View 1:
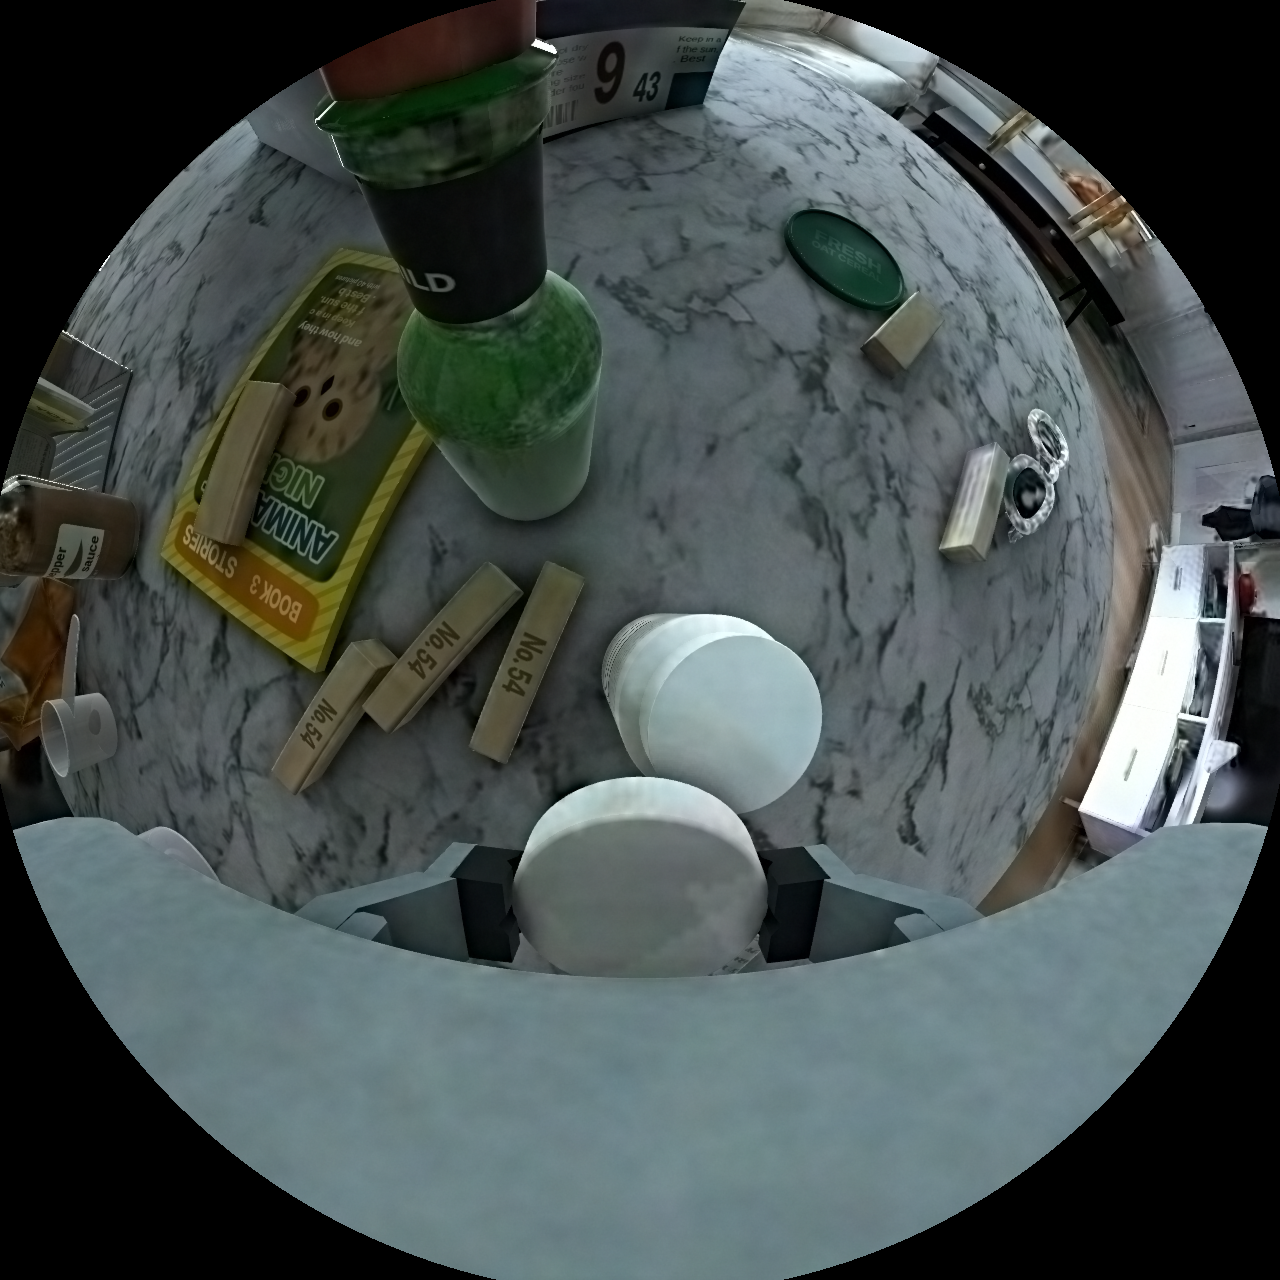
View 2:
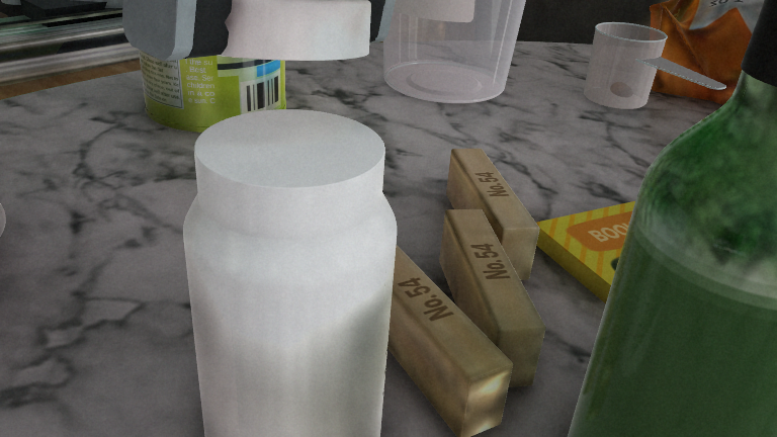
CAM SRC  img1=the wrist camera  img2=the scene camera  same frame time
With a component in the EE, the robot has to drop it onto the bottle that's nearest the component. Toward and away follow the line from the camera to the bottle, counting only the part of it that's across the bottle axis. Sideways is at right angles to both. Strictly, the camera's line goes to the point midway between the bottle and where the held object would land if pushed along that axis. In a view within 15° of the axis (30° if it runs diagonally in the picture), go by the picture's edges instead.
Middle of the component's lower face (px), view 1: (640,875)
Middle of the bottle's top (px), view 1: (741,729)
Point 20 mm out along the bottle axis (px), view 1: (781,757)
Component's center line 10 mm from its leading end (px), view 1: (640,908)
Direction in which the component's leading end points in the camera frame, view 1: [0.00, -0.18, 0.98]
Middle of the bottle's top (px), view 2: (291,143)
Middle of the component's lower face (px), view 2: (277,48)
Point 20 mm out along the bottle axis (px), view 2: (290,53)
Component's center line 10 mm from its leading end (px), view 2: (277,7)
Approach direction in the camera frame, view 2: [-0.06, 0.86, 0.51]
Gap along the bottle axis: 10.2 mm
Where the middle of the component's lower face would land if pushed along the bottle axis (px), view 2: (277,86)
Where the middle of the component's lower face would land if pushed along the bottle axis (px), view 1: (633,851)

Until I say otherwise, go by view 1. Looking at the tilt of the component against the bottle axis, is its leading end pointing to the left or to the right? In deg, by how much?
Right, 10.4°

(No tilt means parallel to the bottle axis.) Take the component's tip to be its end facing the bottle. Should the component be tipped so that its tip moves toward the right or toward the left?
Its tip should move toward the left.

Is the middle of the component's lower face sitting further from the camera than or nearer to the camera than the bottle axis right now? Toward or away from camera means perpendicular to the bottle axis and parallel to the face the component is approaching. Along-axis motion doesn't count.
Further

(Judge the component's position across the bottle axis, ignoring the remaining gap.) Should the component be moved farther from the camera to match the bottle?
No

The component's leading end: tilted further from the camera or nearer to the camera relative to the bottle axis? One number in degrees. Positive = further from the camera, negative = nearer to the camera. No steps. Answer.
-1.5

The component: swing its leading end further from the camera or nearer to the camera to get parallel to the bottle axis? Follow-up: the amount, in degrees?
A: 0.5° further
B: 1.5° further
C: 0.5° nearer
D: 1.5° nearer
B
